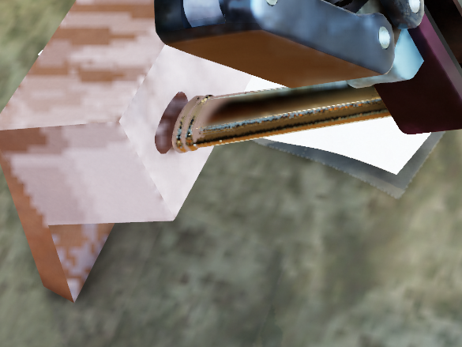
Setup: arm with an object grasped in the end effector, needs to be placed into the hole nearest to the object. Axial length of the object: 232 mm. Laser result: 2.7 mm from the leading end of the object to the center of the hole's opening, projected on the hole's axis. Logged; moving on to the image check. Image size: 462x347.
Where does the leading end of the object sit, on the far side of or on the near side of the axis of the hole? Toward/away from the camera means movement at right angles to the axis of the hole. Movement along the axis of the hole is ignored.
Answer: Far side
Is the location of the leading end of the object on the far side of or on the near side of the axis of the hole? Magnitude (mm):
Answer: Far side, 1.4 mm
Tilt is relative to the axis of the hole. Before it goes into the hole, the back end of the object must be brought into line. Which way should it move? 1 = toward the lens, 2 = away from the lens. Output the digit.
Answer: 2
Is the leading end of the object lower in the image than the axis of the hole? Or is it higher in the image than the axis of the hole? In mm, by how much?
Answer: Lower, 1.1 mm
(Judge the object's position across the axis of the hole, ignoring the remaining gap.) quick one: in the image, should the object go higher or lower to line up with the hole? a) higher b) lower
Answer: a
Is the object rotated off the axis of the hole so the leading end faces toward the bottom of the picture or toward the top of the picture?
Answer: Down
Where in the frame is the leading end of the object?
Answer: (182,125)
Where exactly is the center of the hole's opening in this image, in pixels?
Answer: (172,122)
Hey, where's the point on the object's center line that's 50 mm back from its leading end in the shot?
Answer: (330,103)
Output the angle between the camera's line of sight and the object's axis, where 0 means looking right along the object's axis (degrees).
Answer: 54°
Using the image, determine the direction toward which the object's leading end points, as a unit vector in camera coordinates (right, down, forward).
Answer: [-0.79, 0.11, 0.60]
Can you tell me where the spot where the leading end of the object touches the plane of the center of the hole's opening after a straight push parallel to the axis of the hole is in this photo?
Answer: (174,126)
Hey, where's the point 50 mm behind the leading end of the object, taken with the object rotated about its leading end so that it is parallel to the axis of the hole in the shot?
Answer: (335,114)
